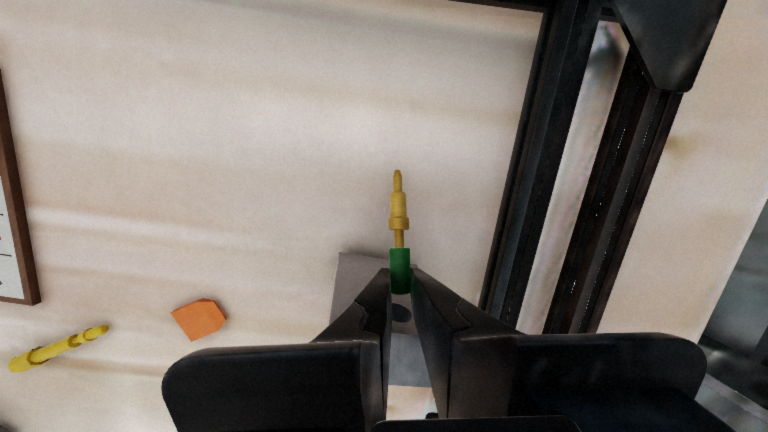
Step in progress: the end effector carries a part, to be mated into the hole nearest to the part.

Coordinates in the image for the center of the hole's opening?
(397, 312)
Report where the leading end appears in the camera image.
(400, 292)
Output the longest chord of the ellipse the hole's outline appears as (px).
30 px
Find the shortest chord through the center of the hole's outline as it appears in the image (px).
17 px
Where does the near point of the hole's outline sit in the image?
(395, 321)
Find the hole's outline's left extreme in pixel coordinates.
(383, 307)
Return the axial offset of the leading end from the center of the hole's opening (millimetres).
11.7 mm
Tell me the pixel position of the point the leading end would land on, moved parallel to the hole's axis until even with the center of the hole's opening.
(394, 314)
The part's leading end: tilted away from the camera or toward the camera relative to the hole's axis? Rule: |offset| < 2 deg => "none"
toward
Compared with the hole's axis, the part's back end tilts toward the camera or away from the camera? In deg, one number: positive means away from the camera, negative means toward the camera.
14
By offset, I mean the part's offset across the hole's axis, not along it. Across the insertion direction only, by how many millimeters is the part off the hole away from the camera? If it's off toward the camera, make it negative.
-2.5 mm
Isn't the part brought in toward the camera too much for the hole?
Yes
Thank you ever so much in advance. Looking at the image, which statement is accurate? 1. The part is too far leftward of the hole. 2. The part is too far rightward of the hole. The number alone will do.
1
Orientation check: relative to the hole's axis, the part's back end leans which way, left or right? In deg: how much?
left, 17 deg
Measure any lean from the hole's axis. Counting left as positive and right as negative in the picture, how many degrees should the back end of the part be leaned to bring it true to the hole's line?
-17°
